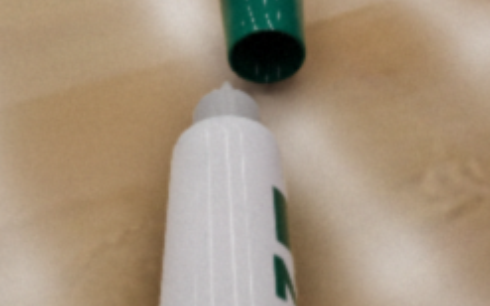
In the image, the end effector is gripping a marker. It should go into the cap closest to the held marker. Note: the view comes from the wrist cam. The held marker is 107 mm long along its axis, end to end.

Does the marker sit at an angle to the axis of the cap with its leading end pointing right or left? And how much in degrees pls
Right, 0.6°
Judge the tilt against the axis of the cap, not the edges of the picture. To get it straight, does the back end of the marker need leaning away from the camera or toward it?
Away from the camera
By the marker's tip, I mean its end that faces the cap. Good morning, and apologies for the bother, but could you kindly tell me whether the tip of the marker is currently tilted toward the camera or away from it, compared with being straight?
Away
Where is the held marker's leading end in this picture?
(226, 84)
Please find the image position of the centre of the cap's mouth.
(267, 57)
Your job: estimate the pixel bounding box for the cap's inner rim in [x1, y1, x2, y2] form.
[230, 31, 302, 82]
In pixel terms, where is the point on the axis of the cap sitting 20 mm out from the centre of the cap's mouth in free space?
(275, 143)
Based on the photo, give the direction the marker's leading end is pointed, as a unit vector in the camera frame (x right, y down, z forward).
[-0.03, -0.65, 0.76]
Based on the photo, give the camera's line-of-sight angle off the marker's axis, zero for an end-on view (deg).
43.7°
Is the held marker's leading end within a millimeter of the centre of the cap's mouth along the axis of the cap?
No
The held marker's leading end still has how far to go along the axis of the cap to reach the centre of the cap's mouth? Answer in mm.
6.7 mm
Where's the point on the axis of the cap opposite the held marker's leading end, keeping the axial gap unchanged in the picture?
(269, 83)
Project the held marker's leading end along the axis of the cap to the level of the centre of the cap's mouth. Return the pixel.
(226, 57)
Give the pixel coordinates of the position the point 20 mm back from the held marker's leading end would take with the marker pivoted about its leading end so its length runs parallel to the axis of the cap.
(229, 178)
